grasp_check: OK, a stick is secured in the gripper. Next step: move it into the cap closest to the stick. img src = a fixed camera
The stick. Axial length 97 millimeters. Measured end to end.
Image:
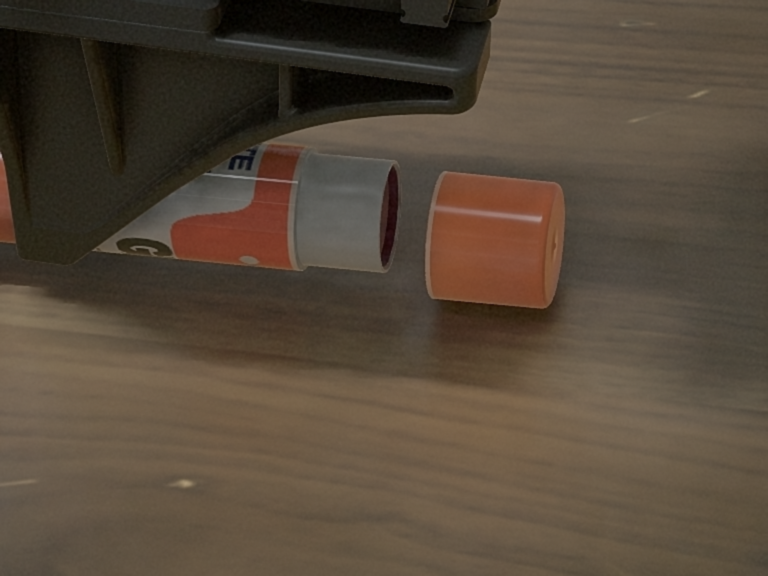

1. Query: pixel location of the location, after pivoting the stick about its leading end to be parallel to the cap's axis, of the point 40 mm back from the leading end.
(210, 199)
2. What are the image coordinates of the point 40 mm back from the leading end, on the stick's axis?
(208, 199)
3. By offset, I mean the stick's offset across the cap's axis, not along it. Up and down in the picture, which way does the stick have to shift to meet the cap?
Down
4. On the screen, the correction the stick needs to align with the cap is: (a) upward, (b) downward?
(b) downward
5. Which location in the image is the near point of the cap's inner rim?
(426, 233)
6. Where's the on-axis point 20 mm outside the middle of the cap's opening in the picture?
(347, 226)
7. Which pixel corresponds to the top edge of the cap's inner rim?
(443, 175)
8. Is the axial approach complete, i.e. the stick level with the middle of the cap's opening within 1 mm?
No
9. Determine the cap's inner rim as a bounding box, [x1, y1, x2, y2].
[425, 176, 450, 293]
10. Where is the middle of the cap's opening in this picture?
(438, 234)
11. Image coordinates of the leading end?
(390, 216)
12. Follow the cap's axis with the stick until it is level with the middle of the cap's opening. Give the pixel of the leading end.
(436, 221)
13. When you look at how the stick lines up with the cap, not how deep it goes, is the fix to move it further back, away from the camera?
Yes
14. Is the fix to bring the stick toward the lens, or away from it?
Away from the lens, 4 mm.
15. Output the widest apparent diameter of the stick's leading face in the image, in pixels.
112 px
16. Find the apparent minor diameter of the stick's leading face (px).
20 px
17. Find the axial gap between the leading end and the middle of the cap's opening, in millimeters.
10 mm
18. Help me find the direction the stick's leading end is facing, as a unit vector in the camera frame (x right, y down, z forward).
[0.98, 0.10, -0.18]
